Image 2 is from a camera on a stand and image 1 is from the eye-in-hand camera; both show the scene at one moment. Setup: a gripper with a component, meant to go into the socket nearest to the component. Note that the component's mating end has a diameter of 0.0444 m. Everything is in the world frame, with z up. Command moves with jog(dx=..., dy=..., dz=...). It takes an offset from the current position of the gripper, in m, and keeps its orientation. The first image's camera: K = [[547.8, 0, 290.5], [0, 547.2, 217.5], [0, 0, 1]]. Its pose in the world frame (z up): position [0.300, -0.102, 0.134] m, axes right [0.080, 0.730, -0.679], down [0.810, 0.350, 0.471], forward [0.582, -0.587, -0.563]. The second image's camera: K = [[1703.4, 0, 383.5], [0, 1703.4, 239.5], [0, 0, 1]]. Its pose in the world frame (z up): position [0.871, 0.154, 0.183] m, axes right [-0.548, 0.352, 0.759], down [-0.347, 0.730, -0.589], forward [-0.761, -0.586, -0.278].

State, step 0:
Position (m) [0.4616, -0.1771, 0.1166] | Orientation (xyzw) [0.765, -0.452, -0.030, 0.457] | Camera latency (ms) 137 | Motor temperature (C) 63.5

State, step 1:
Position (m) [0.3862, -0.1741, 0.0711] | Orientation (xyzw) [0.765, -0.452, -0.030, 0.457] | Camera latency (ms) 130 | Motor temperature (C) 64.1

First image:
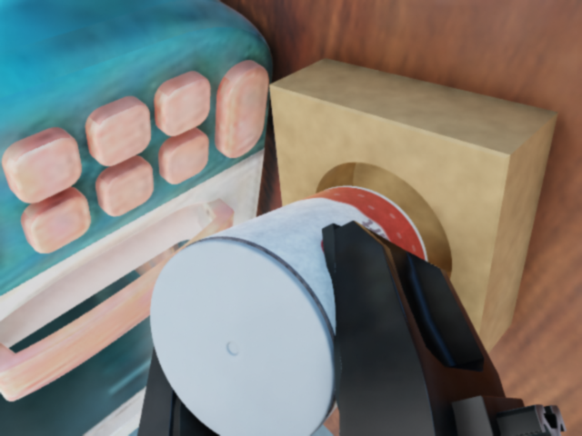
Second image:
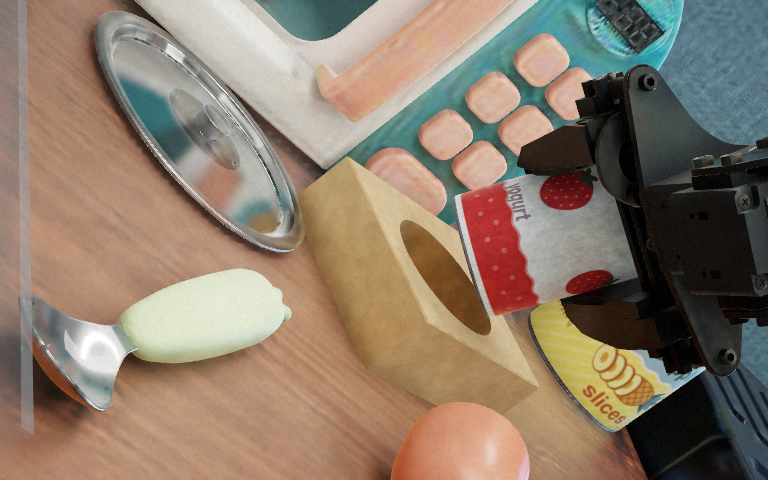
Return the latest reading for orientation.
[0.765, -0.452, -0.030, 0.457]
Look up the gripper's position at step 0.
[0.4616, -0.1771, 0.1166]
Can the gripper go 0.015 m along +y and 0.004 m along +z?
jog(dx=0.0000, dy=0.0150, dz=0.0040)
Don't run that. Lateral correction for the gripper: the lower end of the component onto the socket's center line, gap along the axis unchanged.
jog(dx=-0.0010, dy=-0.0002, dz=0.0000)
